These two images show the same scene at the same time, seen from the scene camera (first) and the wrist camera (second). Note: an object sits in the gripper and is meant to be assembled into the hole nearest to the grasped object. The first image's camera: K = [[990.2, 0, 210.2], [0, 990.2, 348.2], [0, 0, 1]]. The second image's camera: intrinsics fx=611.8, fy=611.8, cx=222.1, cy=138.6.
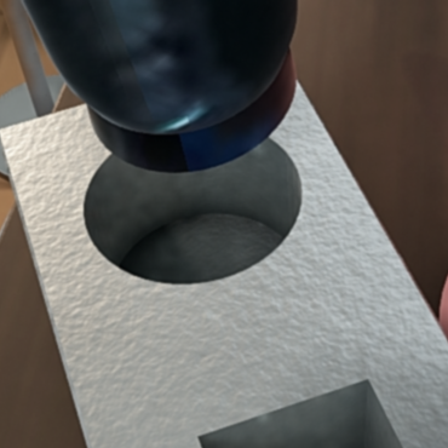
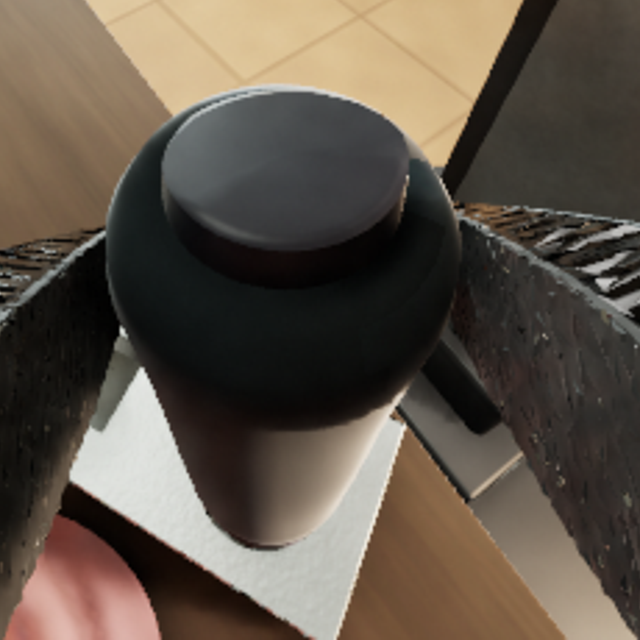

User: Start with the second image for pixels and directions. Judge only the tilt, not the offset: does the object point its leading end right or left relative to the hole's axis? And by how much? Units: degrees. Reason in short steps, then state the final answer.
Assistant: Leading end at (266, 471)
50 mm back along its center line: (270, 404)
If it were straight, that would be at (273, 432)
The difference has a component of 2.2 px left
At about 4.64 px/mm, that's 2.2 / 4.64 = 0.5 mm
Its back end leans asin(0.5 / 50) = 1° that way, so its leading end points right
Final answer: 1 degree right
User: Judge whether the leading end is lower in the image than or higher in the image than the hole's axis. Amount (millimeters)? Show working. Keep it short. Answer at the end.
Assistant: Leading end at (266, 471), hole at (263, 469)
Gap along the axis ≈ 23.5 mm
Pushed straight in, it lands at (264, 483)
Its miss has a component of 14.5 px toward the bottom of the picture
Scale that way ≈ 3.64 px/mm
Offset = 14.5 / 3.64 = 4.0 mm
Final answer: 4.0 mm lower
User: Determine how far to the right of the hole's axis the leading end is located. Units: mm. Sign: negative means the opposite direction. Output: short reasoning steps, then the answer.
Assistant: Leading end at (266, 471), hole at (263, 469)
Gap along the axis ≈ 23.5 mm
Pushed straight in, it lands at (264, 483)
Its miss has a component of 0.2 px right
Scale that way ≈ 3.22 px/mm
Offset = 0.2 / 3.22 = 0.1 mm
Final answer: 0.1
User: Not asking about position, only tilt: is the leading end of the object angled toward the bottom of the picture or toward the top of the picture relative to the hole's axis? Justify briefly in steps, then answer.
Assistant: Leading end at (266, 471)
50 mm back along its center line: (270, 404)
If it were straight, that would be at (273, 432)
The difference has a component of 28.7 px toward the top of the picture
At about 4.98 px/mm, that's 28.7 / 4.98 = 5.8 mm
Its back end leans asin(5.8 / 50) = 7° that way, so its leading end points toward the bottom of the picture
Final answer: down
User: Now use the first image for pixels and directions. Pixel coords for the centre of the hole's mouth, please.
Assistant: (191, 197)
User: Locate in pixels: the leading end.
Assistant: (192, 93)
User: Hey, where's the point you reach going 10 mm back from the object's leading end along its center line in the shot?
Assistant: (181, 51)
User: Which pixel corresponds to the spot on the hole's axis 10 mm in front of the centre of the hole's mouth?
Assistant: (185, 160)
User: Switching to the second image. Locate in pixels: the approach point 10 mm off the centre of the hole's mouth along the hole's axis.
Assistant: (264, 463)
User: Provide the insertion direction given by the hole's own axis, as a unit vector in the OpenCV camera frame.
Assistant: [0.03, 0.60, 0.80]
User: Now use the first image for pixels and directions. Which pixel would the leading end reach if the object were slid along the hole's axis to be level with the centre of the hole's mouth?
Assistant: (205, 185)
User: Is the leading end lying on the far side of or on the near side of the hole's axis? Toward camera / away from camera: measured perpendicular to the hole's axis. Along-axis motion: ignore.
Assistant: far side
